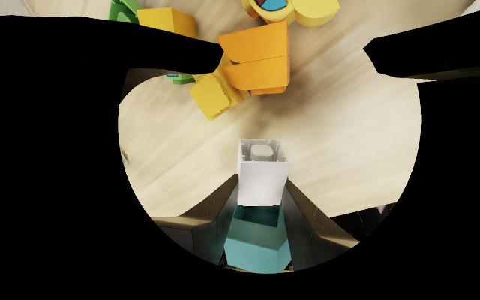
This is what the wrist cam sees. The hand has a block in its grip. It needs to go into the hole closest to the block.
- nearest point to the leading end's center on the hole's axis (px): (258, 195)
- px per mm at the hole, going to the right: 1.2
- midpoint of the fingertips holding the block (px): (259, 182)
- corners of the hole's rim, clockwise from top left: (244, 189), (281, 194), (277, 227), (232, 218)
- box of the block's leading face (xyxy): [239, 182, 274, 206]
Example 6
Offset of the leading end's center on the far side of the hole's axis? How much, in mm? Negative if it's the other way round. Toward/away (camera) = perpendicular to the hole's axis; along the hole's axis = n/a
2.4
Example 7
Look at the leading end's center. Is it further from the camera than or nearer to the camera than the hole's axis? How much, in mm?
2.4 mm further
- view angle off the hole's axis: 43°
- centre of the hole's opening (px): (258, 205)
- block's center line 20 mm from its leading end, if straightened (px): (254, 174)
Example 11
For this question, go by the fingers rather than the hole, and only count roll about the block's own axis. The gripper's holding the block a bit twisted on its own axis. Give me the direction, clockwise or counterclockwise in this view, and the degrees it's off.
Counterclockwise, 10°
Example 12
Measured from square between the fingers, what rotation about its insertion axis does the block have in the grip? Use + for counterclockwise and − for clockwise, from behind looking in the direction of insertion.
10°
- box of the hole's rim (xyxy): [232, 189, 281, 227]
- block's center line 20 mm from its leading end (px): (258, 175)
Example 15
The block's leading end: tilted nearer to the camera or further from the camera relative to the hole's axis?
further
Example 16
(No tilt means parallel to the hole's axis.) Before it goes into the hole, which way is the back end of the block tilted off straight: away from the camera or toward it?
The back end is tilted 3° toward the camera.
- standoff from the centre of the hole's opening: 11.3 mm
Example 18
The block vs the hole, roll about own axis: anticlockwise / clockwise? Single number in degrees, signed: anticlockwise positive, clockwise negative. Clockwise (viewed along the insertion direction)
20
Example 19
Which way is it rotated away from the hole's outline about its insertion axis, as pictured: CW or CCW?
CCW
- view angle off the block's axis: 45°
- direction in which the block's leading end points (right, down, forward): [-0.05, 0.86, 0.51]
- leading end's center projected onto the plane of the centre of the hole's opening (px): (256, 203)
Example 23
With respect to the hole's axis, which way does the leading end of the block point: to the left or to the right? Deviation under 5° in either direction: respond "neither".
left
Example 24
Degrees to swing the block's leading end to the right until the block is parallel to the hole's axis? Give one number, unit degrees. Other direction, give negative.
8
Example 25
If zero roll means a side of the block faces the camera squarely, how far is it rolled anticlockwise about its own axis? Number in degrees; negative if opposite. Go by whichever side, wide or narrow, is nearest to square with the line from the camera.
13
